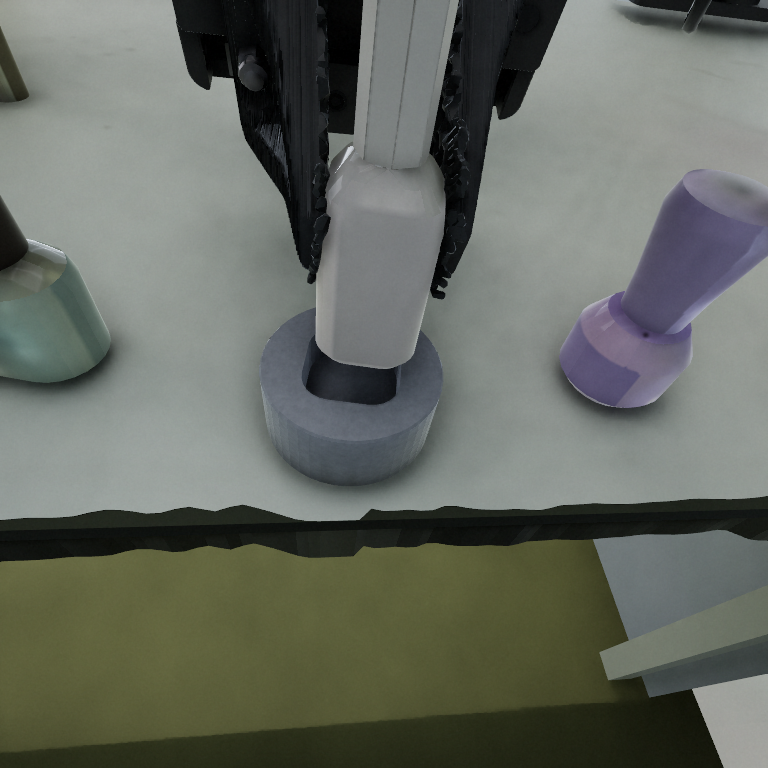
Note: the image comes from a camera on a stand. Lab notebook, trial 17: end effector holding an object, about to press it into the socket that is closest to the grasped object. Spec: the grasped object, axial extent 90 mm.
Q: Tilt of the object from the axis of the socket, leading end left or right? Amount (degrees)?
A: left, 0.8°
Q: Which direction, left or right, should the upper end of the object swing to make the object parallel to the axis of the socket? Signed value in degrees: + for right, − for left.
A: -0.8
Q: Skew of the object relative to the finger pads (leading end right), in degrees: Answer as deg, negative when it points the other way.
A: -0.3
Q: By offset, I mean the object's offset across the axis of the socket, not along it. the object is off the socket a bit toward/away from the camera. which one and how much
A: away, 2 mm
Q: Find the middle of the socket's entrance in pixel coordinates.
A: (353, 363)
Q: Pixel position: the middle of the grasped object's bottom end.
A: (366, 336)
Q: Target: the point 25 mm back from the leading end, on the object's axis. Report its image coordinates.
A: (378, 243)
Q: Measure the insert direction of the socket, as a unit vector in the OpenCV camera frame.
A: [-0.11, 0.62, 0.77]
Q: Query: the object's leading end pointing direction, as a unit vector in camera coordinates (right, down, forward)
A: [-0.12, 0.63, 0.77]
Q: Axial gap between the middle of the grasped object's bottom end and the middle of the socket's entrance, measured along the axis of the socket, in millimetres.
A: 8 mm
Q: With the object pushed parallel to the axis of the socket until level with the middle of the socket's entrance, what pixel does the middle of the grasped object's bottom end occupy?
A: (363, 360)
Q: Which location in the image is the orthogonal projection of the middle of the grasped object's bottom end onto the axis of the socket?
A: (355, 339)
